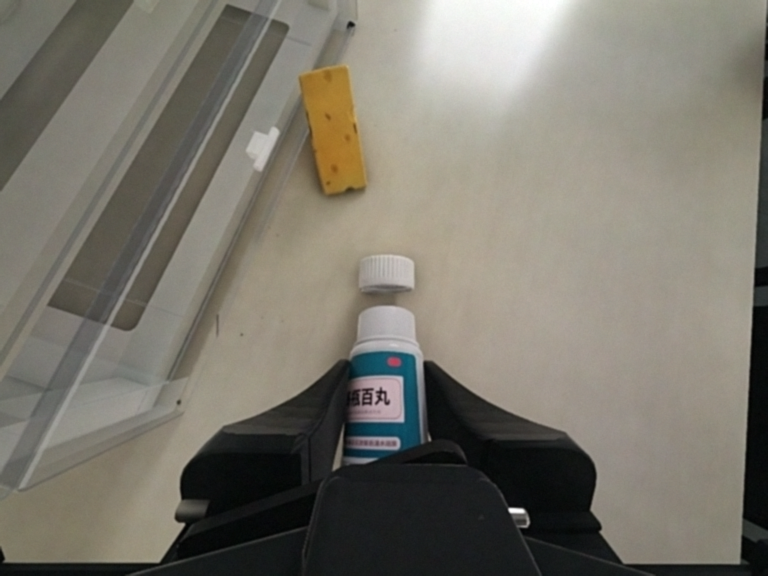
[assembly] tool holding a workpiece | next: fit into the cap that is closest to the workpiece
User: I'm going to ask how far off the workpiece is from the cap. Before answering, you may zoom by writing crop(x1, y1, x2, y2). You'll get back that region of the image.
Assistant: crop(240, 180, 530, 470)
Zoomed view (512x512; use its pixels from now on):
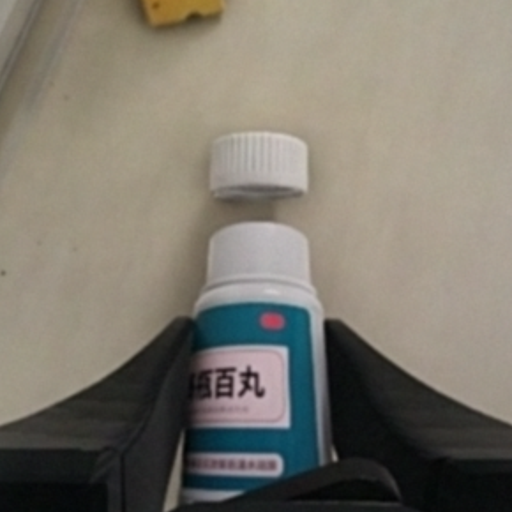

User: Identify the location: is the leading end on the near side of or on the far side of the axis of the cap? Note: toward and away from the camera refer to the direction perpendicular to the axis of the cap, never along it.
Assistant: Near side

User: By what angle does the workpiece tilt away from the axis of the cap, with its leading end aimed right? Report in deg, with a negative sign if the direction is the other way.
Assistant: 0

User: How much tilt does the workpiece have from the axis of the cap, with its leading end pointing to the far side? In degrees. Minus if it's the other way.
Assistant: +23

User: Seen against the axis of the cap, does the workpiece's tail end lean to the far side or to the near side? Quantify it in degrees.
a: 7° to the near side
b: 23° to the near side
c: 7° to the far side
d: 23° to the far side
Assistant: b
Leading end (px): [258, 245]
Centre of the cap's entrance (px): [258, 193]
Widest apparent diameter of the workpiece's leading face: 97 px
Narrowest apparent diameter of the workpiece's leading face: 42 px
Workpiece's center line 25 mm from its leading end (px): [258, 326]
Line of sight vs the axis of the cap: 81°
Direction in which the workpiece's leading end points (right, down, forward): [0.01, -0.84, 0.54]
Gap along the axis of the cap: 20 mm
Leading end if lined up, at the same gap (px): [257, 247]
